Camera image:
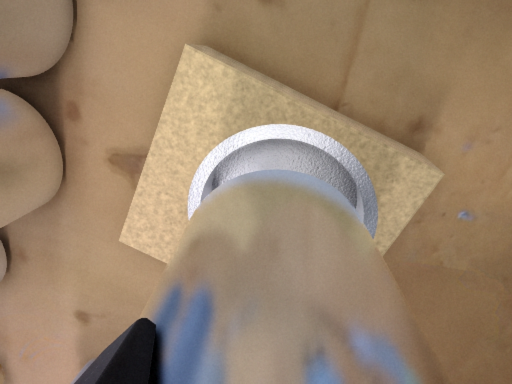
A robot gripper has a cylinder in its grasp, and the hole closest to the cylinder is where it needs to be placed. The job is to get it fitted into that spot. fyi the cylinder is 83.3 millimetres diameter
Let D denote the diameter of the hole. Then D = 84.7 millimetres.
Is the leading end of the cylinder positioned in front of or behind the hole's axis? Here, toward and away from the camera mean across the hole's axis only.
Behind
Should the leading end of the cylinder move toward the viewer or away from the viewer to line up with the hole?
Toward
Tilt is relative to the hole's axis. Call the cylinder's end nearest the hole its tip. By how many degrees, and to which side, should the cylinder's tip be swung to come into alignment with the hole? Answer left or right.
5 degrees, right
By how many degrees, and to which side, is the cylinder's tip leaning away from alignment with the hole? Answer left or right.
5 degrees, left
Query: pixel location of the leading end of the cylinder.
(274, 256)
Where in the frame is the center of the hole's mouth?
(279, 219)
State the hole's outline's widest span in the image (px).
164 px
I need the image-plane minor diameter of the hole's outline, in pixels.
147 px
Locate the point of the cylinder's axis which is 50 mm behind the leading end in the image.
(275, 342)
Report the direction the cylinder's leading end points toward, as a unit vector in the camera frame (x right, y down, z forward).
[0.05, -0.37, 0.93]
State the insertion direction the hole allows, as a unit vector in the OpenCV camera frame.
[0.13, -0.37, 0.92]
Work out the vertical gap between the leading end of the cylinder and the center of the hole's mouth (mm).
26.3 mm
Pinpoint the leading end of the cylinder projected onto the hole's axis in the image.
(274, 244)
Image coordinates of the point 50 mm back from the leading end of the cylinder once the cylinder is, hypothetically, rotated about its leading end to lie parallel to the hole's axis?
(261, 342)
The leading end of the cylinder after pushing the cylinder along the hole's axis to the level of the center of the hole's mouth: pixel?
(279, 229)
